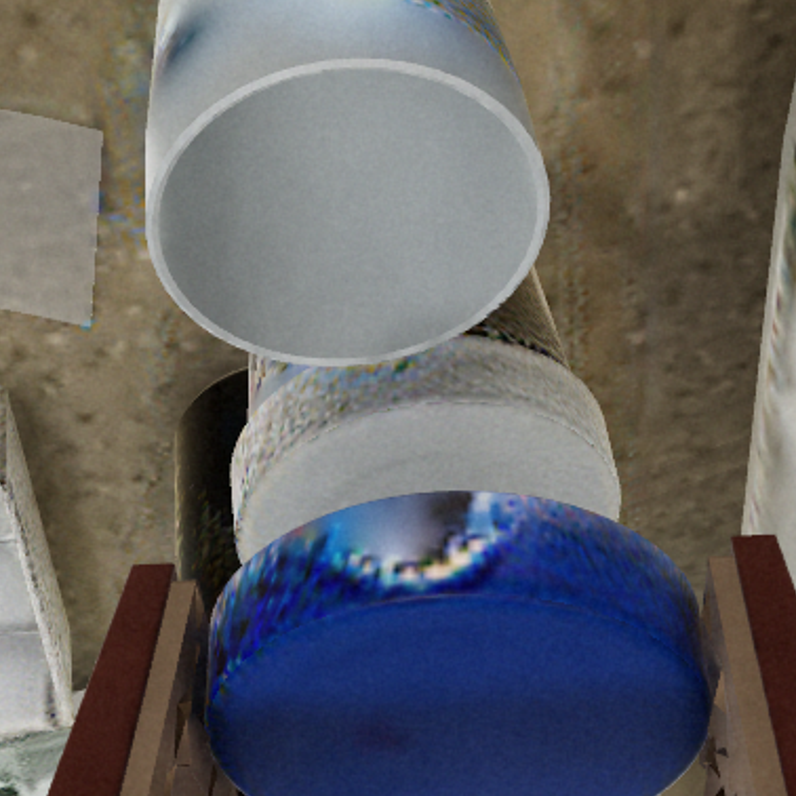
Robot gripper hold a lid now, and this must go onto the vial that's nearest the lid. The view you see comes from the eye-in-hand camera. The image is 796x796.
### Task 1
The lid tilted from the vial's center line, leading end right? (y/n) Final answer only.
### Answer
yes

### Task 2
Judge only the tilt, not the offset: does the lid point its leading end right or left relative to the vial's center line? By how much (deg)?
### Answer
right, 6 degrees

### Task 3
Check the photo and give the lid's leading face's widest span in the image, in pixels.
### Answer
489 px

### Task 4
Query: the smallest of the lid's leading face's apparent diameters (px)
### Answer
272 px

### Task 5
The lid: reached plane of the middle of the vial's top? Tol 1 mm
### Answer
no

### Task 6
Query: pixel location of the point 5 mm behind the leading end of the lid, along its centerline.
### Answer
(456, 691)

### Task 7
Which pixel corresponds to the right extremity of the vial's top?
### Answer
(553, 199)

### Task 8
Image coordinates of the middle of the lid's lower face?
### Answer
(454, 639)

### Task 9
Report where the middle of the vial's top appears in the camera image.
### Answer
(350, 229)

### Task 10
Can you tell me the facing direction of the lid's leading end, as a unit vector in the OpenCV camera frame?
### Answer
[-0.01, -0.74, 0.67]

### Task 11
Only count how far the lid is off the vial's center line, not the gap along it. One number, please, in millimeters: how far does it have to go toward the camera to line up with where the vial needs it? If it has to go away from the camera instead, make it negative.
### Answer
+16 mm

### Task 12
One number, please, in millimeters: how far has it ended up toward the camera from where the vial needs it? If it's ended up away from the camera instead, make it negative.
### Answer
-16 mm

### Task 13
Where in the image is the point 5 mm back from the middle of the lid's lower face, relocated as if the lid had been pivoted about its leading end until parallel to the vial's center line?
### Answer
(463, 691)

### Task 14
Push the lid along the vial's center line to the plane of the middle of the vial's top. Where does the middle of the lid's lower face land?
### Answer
(407, 342)
